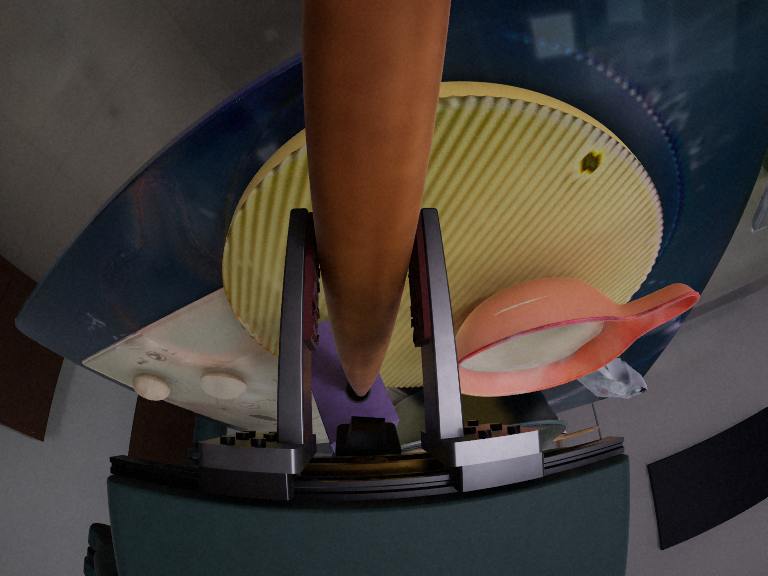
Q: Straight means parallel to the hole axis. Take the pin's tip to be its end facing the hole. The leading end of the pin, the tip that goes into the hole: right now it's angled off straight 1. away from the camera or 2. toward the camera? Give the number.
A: 1
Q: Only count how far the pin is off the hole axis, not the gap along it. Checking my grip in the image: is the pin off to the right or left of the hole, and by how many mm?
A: Right, 2 mm
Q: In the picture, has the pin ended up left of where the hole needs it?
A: No
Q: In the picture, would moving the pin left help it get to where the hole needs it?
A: Yes
